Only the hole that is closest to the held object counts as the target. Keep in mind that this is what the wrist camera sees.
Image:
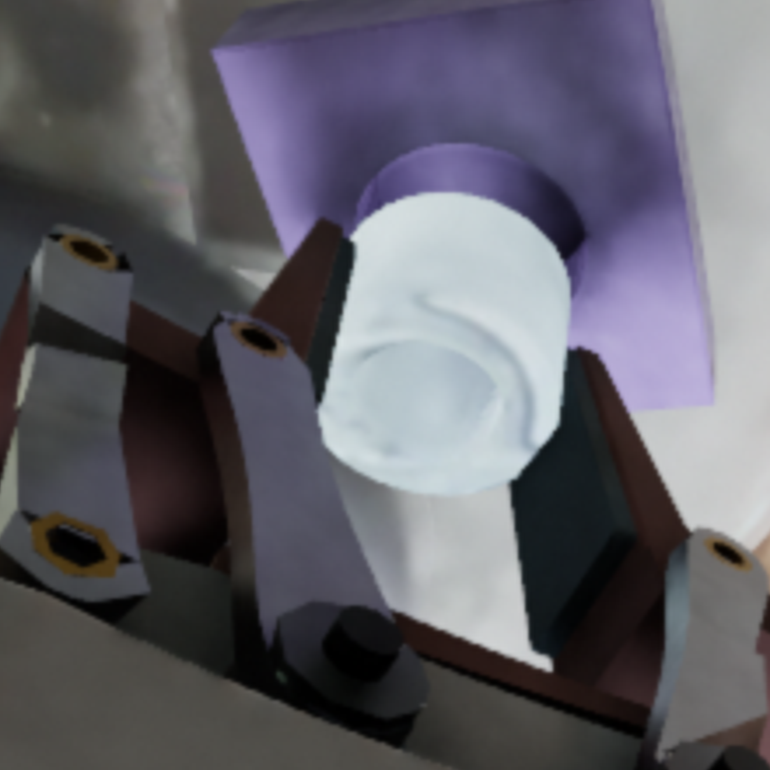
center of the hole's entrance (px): (469, 246)
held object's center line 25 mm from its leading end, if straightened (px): (421, 396)
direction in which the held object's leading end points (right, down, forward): [0.14, -0.45, 0.88]
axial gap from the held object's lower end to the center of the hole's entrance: 12.6 mm
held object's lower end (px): (453, 293)
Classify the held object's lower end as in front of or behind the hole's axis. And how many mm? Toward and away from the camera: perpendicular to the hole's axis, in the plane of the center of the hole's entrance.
behind, 0.6 mm
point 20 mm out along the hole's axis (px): (447, 319)
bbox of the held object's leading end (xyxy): [339, 193, 569, 381]
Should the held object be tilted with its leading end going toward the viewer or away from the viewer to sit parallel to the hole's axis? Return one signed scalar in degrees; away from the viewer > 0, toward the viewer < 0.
-3
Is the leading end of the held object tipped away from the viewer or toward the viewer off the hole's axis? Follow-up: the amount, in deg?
away, 3 deg
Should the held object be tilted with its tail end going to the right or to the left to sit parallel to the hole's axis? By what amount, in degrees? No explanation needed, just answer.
left, 2 deg
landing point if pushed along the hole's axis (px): (467, 248)
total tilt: 3 deg
